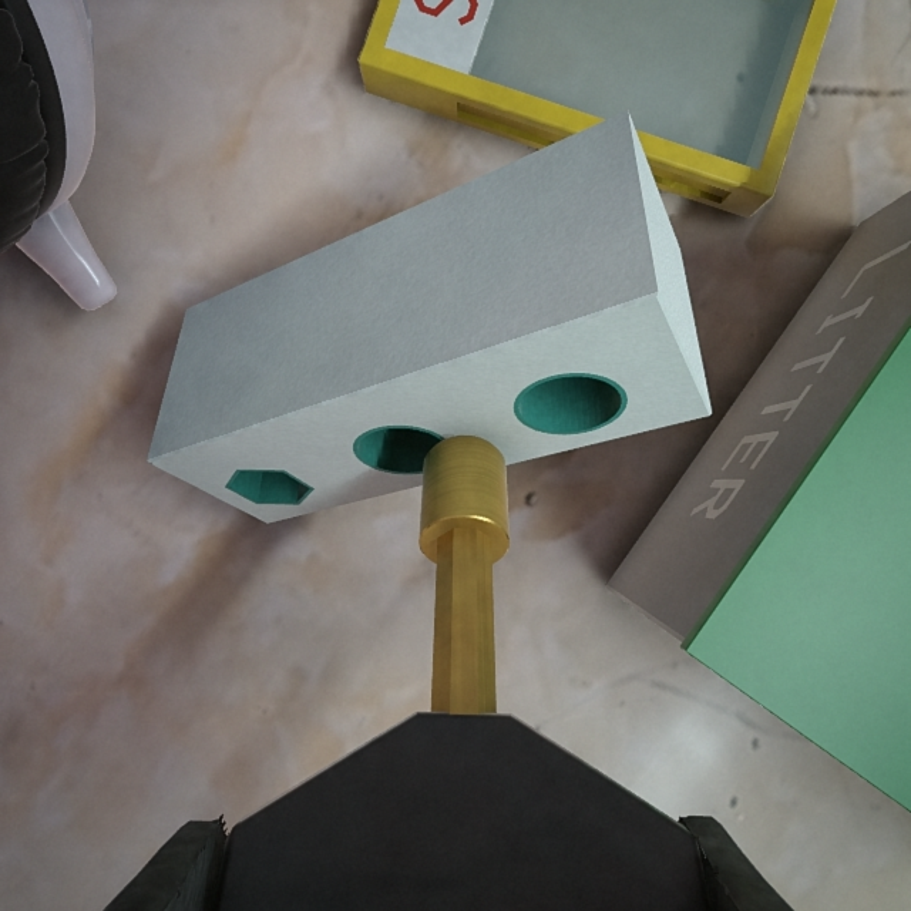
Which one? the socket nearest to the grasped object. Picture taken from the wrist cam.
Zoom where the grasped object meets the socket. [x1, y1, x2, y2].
[260, 360, 700, 800]
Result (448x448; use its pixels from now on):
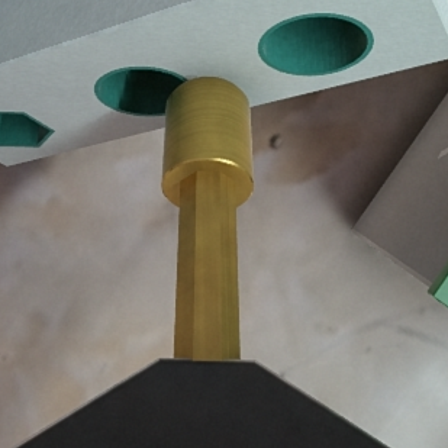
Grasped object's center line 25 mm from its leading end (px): [207, 201]
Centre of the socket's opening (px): [145, 93]
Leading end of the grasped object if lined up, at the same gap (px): [144, 101]
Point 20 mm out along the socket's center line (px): [140, 183]

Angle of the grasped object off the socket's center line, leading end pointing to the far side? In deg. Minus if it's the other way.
15

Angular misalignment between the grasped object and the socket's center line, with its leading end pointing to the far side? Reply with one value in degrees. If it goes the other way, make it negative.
15
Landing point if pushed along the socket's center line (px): [208, 93]
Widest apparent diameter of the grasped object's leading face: 80 px
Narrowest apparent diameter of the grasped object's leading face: 55 px
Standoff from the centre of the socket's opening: 2 mm
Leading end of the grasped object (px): [208, 101]

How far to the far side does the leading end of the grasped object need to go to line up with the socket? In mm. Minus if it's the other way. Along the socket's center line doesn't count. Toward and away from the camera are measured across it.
1
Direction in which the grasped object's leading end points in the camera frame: [0.01, -0.72, 0.70]
